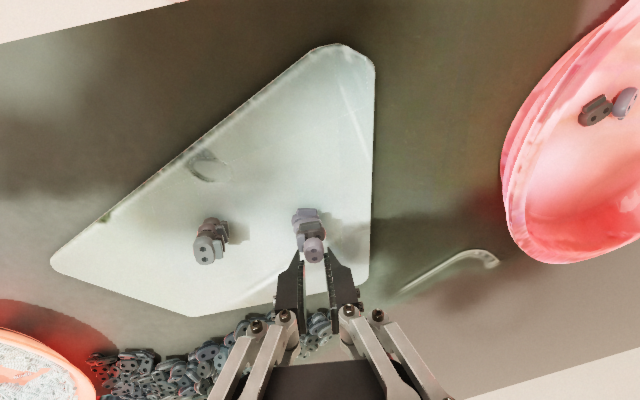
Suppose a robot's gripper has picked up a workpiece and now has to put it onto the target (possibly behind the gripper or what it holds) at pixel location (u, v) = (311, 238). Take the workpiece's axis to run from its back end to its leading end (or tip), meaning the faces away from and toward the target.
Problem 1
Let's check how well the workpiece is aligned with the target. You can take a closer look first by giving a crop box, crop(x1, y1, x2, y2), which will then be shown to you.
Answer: crop(250, 190, 350, 290)
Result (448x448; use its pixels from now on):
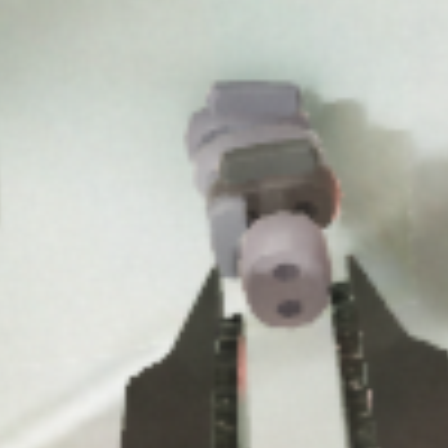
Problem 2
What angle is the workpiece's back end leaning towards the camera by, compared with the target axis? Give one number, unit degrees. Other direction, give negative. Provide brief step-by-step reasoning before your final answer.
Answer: Leading end at [284, 253]
10 mm back along its center line: [288, 306]
If it were straight, that would be at [295, 298]
The difference has a component of 6.8 px away from the camera
At about 4.88 px/mm, that's 6.8 / 4.88 = 1.4 mm
Its back end leans asin(1.4 / 10) = 8° that way, so its leading end points towards the camera
Answer: -8
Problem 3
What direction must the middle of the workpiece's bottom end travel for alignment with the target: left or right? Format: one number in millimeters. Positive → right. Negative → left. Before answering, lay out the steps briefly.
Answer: Leading end at [284, 253], target at [277, 216]
Gap along the axis ≈ 8.8 mm
Pushed straight on, it lands at [276, 216]
Its miss has a component of 1.1 px left
Scale that way ≈ 6.26 px/mm
Offset = 1.1 / 6.26 = 0.2 mm
Answer: 0.2
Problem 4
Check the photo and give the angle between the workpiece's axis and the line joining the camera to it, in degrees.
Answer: 51 degrees
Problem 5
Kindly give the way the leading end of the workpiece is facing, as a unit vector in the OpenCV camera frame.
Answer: [-0.08, -0.66, 0.74]
